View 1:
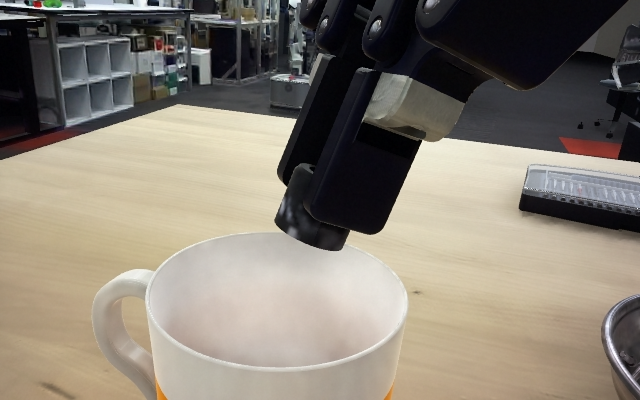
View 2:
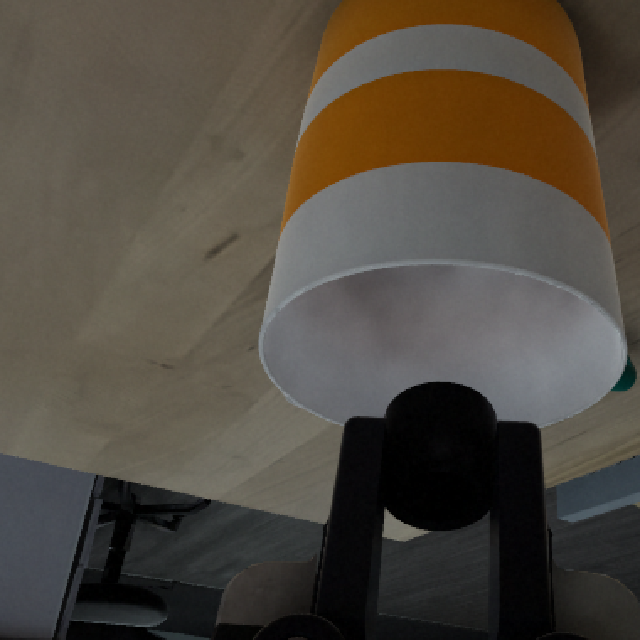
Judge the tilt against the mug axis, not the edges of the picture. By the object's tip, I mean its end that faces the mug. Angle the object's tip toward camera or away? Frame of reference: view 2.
toward
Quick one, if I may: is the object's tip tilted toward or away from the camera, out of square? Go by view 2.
Away
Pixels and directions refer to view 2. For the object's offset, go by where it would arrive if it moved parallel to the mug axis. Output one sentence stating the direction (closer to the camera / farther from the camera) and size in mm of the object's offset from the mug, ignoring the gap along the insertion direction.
The object is 7.6 mm closer to the camera.
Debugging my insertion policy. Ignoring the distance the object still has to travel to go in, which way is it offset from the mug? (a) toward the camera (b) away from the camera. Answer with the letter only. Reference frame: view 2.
a
